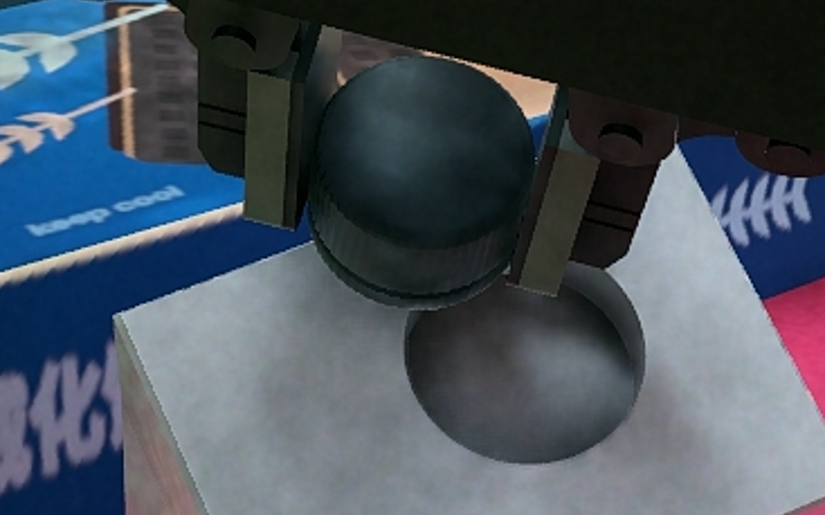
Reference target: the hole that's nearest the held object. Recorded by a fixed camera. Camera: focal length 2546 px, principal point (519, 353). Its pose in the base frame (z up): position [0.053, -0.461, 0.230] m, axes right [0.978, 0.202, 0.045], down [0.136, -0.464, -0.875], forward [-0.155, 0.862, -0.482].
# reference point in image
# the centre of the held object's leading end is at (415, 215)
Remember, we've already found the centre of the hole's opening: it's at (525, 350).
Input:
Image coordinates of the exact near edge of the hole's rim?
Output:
(503, 462)
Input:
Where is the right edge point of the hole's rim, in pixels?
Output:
(645, 374)
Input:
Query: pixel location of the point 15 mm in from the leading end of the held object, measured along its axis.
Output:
(425, 157)
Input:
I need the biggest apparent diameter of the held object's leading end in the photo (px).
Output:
218 px
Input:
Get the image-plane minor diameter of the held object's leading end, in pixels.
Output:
190 px
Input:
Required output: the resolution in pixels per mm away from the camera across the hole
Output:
6.9
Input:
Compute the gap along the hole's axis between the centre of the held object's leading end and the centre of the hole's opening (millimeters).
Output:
10.9 mm
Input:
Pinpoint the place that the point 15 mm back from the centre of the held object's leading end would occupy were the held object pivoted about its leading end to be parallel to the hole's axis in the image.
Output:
(423, 162)
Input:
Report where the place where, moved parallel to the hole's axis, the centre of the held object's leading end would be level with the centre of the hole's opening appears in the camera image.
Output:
(410, 251)
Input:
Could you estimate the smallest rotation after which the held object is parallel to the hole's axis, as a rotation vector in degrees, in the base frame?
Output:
[3, 0, -1]
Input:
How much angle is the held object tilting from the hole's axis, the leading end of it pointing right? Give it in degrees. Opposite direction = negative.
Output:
-1
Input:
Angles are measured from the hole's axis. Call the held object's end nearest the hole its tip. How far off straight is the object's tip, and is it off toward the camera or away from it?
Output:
3°, toward the camera
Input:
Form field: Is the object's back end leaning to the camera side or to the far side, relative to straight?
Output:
The back end leans 3° to the far side.
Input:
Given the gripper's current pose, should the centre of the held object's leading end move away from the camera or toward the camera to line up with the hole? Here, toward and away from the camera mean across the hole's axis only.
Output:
Toward
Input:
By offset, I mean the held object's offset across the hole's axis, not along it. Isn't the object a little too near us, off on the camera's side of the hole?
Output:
No
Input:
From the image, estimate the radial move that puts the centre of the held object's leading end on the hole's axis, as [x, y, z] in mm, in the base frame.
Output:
[17.5, -6.4, -9.0]
